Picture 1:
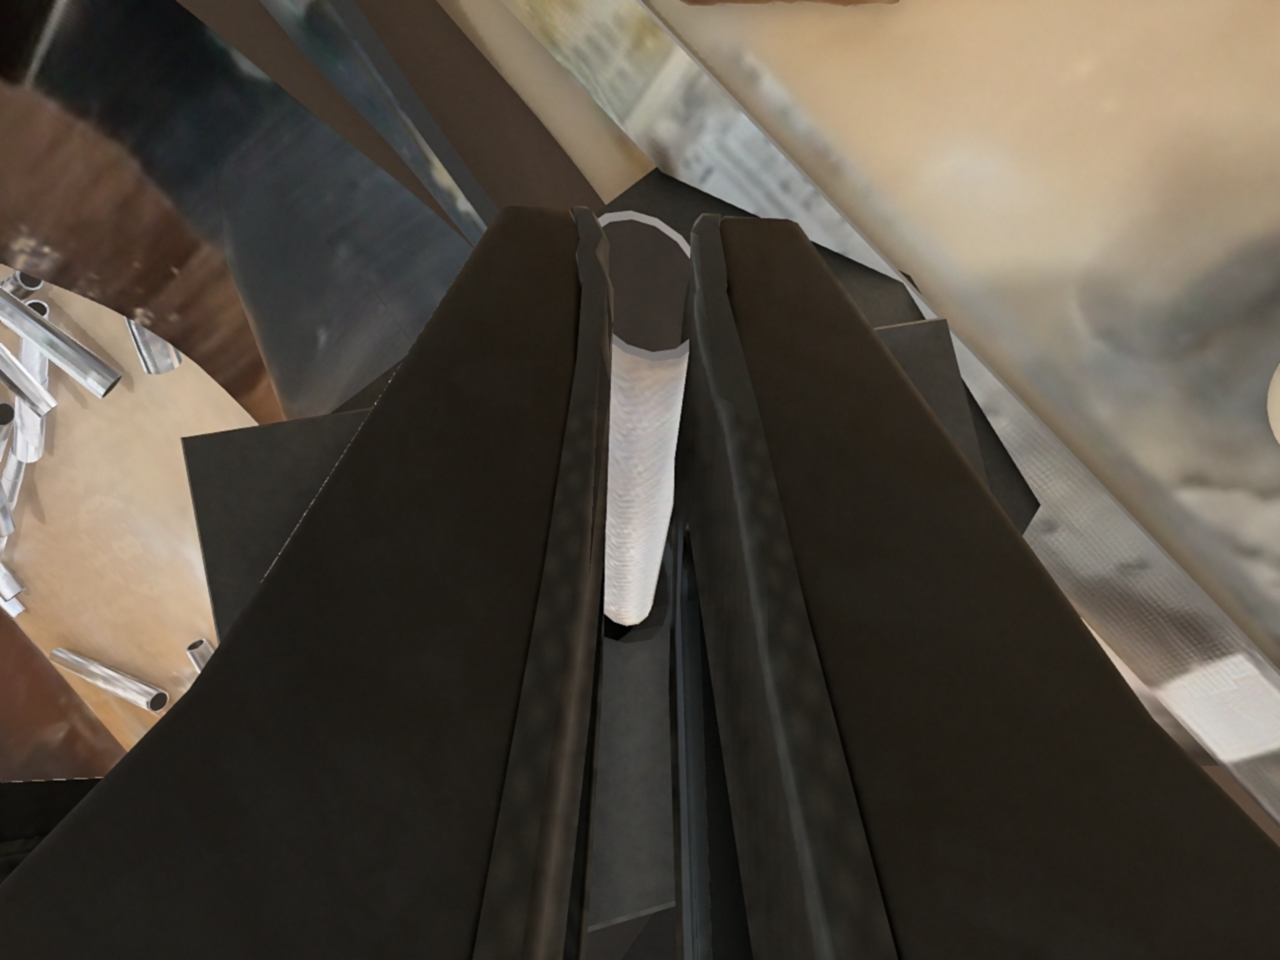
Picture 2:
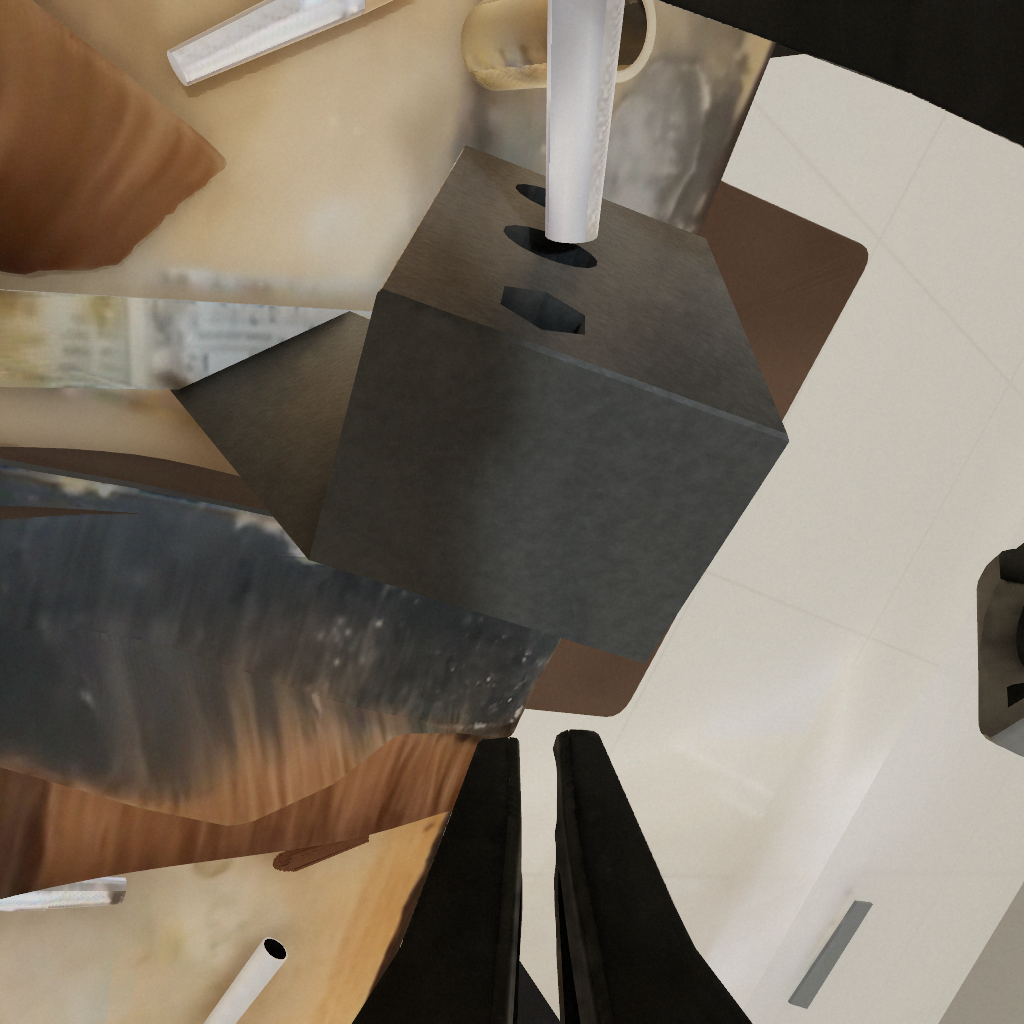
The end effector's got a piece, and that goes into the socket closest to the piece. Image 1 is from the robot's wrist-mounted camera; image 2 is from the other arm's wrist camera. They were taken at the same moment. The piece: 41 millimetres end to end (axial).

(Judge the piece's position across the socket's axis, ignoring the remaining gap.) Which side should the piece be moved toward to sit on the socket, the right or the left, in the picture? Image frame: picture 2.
left
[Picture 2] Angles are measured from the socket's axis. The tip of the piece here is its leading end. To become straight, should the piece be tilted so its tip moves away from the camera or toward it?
It should be tilted so its tip moves toward the camera.
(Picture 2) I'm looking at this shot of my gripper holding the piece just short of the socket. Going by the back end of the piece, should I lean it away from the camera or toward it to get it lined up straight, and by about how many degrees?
Away from the camera, 11°
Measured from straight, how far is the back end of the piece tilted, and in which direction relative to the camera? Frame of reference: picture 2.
11°, toward the camera
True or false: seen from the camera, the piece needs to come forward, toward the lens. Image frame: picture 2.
False
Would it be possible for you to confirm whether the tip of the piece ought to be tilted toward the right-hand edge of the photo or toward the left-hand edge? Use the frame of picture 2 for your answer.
It ought to be tilted toward the left-hand edge.
